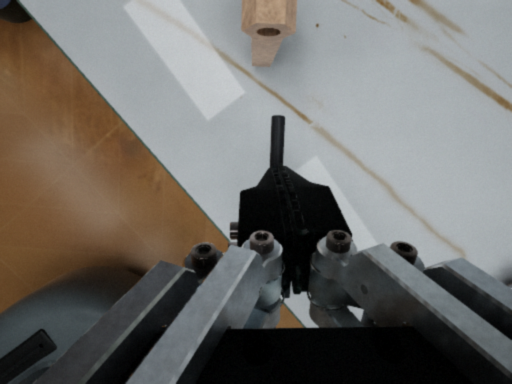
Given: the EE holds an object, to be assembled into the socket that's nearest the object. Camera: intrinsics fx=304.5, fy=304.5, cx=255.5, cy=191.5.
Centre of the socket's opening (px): (268, 32)
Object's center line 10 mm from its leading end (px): (277, 139)
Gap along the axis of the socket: 31.8 mm
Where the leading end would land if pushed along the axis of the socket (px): (281, 33)
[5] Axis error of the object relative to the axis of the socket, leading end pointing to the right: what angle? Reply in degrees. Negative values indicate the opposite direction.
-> 0
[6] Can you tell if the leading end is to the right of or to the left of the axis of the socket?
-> Right
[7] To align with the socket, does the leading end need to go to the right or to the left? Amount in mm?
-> Left, 5.1 mm
